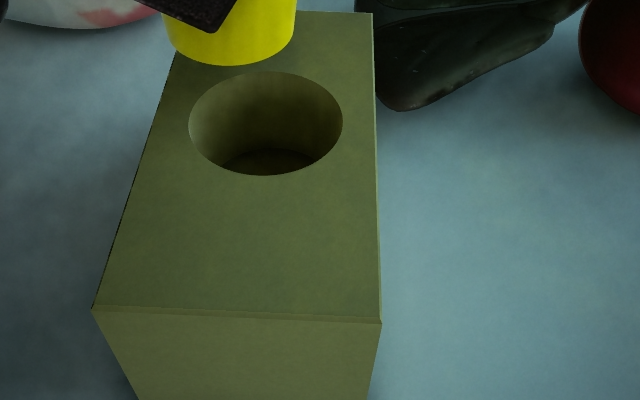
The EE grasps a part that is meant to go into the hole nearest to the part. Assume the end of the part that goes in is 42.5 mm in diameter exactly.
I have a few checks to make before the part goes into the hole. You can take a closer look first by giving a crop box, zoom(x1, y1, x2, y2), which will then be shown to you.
zoom(130, 0, 490, 360)
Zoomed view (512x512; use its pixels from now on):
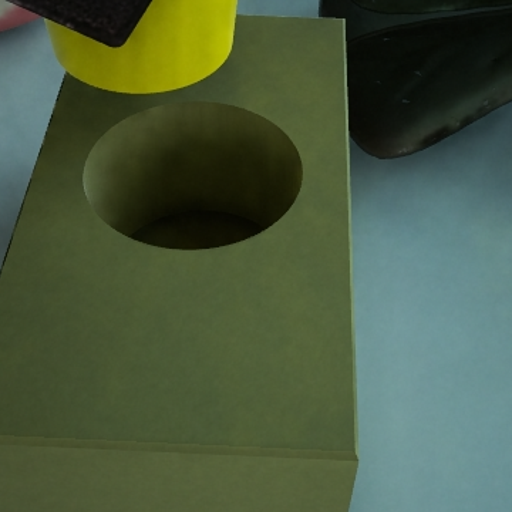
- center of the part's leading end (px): [143, 39]
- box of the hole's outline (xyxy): [83, 101, 302, 249]
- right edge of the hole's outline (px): [301, 161]
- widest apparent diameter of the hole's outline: 220 px
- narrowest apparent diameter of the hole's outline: 147 px
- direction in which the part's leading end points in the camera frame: [-0.04, 0.64, 0.76]
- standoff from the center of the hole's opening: 1.32 cm
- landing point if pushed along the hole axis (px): [149, 92]
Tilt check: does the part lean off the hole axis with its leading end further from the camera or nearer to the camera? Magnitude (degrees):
0 deg
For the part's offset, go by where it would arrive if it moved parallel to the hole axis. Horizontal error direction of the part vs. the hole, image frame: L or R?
L
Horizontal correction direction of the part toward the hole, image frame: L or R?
R
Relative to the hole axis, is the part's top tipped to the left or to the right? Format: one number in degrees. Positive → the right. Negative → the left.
1
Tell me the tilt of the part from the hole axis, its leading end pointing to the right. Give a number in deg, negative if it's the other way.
-1
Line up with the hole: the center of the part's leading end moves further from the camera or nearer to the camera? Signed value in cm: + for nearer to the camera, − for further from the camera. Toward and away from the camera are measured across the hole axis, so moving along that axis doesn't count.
2.59
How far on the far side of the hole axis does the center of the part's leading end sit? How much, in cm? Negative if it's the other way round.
2.59
